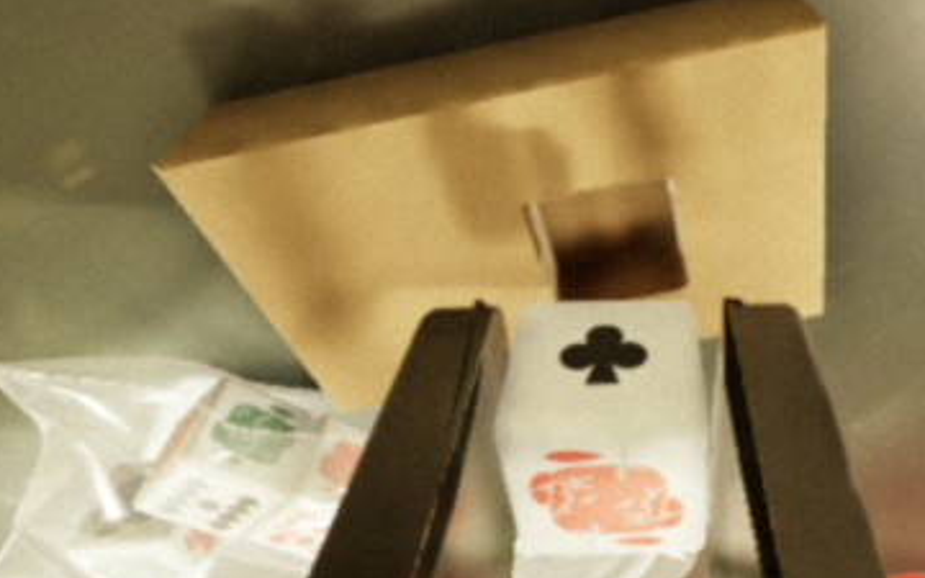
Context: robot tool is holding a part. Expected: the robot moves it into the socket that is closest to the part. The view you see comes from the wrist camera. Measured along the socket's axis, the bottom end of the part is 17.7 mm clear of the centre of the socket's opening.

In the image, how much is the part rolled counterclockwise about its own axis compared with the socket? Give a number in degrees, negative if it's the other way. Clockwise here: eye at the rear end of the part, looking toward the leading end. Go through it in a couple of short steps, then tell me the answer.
Across its leading end, its midline runs from (532, 363) to (693, 358)
Matched to the socket, that would run from (534, 371) to (692, 349)
So it's rolled about 8° clockwise
=> -8
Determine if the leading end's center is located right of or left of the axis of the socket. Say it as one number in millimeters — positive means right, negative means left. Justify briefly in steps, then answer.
Leading end at (612, 360), socket at (610, 248)
Gap along the axis ≈ 17.7 mm
Pushed straight in, it lands at (600, 251)
Its miss has a component of 9.9 px left
Scale that way ≈ 8.37 px/mm
Offset = 9.9 / 8.37 = 1.2 mm
=> -1.2
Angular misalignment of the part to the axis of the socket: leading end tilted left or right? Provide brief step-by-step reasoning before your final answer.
Leading end at (612, 360)
10 mm back along its center line: (607, 441)
If it were straight, that would be at (621, 446)
The difference has a component of 12.8 px left
At about 11.73 px/mm, that's 12.8 / 11.73 = 1.1 mm
Its rear end leans asin(1.1 / 10) = 6° that way, so its leading end points right
=> right
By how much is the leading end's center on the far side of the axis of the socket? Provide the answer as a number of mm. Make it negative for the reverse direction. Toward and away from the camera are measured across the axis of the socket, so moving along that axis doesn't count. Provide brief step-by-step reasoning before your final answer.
Leading end at (612, 360), socket at (610, 248)
Gap along the axis ≈ 17.7 mm
Pushed straight in, it lands at (600, 251)
Its miss has a component of 2.3 px away from the camera
Scale that way ≈ 6.65 px/mm
Offset = 2.3 / 6.65 = 0.3 mm
=> 0.3
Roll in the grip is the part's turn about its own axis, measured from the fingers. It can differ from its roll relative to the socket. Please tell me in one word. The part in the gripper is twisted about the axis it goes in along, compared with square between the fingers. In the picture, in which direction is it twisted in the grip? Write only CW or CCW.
CCW
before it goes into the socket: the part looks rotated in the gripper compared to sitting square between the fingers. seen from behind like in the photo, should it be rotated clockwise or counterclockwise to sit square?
clockwise
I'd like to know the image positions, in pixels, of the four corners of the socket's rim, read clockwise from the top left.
(518, 203), (670, 171), (690, 287), (558, 314)
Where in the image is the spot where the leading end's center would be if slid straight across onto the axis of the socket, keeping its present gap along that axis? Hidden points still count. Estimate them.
(624, 356)
